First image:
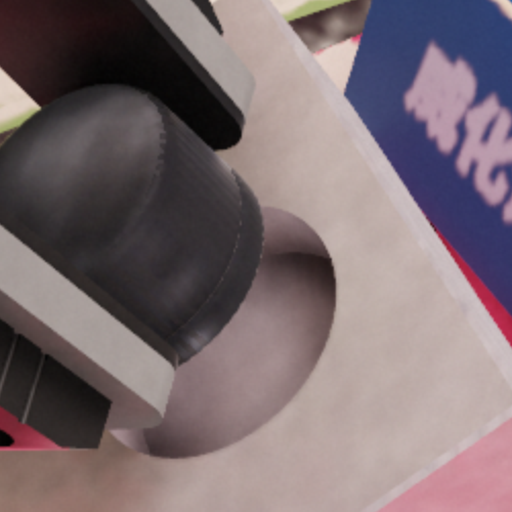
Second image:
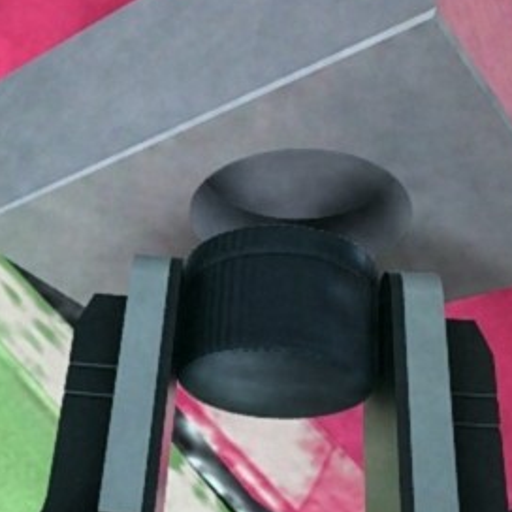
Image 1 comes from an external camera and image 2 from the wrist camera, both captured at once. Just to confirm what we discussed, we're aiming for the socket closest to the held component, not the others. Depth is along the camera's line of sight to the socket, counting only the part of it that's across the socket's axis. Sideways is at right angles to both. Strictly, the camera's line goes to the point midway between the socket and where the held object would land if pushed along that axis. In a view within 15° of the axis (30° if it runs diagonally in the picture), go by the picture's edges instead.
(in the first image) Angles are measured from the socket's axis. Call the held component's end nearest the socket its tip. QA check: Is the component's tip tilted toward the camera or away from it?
The tip is tilted 3° toward the camera.

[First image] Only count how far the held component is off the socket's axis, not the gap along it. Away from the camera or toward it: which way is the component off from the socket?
away

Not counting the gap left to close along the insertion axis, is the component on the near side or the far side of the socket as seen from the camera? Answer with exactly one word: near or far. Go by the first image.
far
